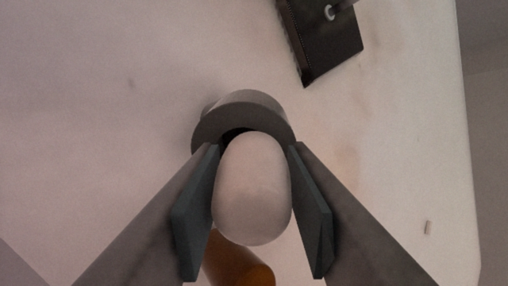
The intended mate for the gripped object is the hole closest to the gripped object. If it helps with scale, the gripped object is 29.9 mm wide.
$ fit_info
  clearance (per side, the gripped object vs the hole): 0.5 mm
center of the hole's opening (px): (243, 155)
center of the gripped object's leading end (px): (254, 159)
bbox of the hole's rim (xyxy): [214, 127, 273, 179]
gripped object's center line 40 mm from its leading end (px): (251, 211)
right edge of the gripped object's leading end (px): (283, 163)
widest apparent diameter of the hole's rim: 59 px
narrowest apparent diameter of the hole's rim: 52 px
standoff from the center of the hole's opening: 4 mm
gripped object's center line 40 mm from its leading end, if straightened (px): (249, 224)
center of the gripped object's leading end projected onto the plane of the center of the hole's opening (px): (254, 155)
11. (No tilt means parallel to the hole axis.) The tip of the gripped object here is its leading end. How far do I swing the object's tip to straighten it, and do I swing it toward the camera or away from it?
7.3°, toward the camera
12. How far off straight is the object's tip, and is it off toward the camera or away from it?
7.3°, away from the camera
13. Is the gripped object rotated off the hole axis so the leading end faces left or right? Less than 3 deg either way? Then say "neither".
neither
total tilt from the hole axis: 7.3 deg
